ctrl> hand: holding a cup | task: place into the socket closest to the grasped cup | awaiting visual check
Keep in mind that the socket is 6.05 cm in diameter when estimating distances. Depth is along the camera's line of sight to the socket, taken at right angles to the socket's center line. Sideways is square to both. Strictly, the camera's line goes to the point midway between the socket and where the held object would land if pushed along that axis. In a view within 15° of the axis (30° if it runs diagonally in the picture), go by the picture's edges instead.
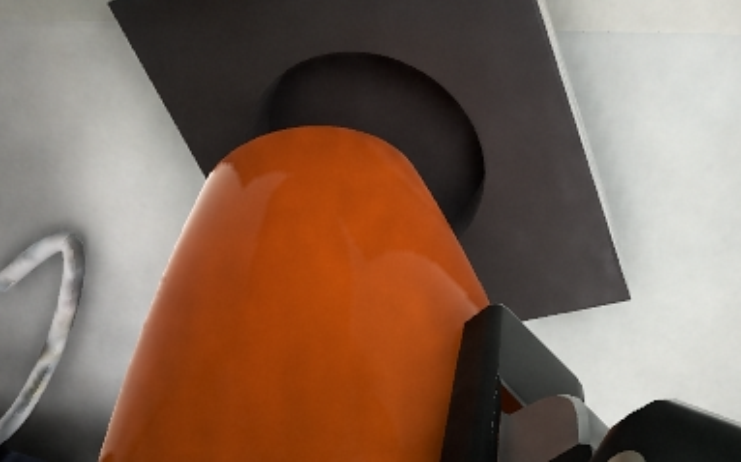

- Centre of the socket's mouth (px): (362, 169)
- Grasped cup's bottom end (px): (314, 203)
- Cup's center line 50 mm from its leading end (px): (326, 405)
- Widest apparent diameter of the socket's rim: 246 px
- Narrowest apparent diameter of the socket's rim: 211 px
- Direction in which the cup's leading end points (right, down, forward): [-0.16, -0.69, 0.70]
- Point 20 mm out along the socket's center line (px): (341, 211)
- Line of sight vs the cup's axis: 48.4°
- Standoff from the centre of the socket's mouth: 11.0 mm
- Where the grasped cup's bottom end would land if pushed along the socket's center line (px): (327, 181)
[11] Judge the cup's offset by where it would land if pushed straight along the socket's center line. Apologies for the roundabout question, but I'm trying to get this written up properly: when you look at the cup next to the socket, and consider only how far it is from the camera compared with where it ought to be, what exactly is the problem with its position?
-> It's too far from the camera
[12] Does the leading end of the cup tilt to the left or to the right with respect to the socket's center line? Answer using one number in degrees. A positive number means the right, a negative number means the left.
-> -24.3
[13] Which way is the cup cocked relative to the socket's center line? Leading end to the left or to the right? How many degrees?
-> Left, 24.3°
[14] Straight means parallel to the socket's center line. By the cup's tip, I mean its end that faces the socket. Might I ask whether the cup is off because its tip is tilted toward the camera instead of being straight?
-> Yes
